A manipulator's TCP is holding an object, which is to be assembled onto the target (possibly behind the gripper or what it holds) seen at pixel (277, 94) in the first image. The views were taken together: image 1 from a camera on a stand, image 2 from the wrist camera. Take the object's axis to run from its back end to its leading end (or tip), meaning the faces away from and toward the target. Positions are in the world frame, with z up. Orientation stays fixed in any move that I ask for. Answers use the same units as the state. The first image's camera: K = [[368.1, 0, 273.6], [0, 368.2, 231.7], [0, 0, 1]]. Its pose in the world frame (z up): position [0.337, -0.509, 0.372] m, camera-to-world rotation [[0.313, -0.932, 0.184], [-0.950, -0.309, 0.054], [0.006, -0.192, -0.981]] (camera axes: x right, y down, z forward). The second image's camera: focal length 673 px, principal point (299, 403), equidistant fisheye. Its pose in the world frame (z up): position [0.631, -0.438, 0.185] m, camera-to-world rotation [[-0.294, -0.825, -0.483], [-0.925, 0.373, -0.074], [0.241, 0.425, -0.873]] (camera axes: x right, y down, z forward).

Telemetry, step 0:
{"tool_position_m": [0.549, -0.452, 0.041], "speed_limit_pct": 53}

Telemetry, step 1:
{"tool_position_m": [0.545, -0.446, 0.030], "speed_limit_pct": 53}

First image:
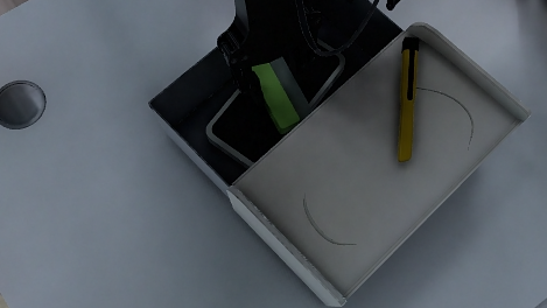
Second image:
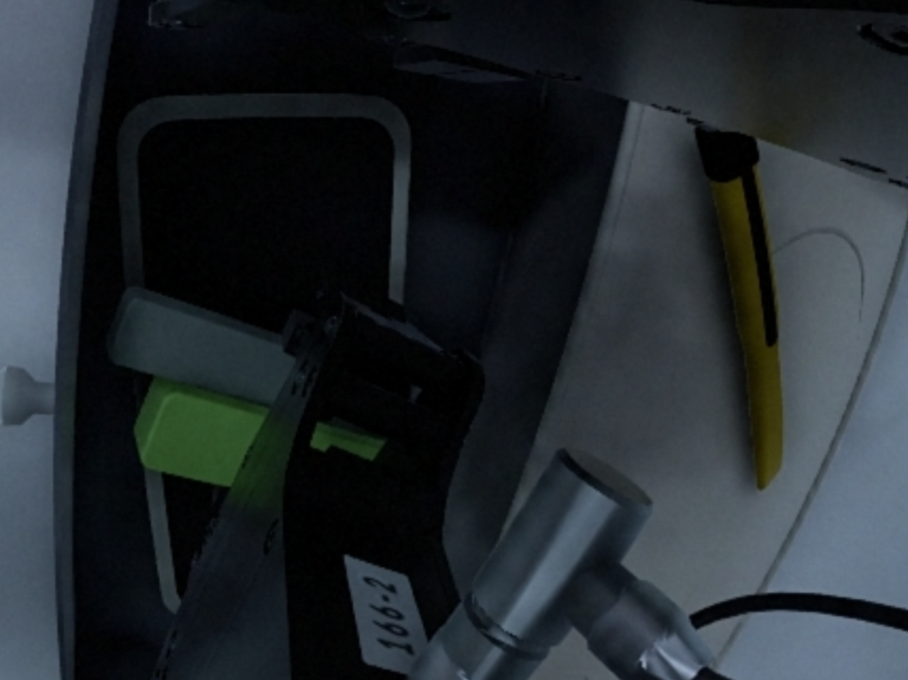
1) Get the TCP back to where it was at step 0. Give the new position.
[0.549, -0.452, 0.041]
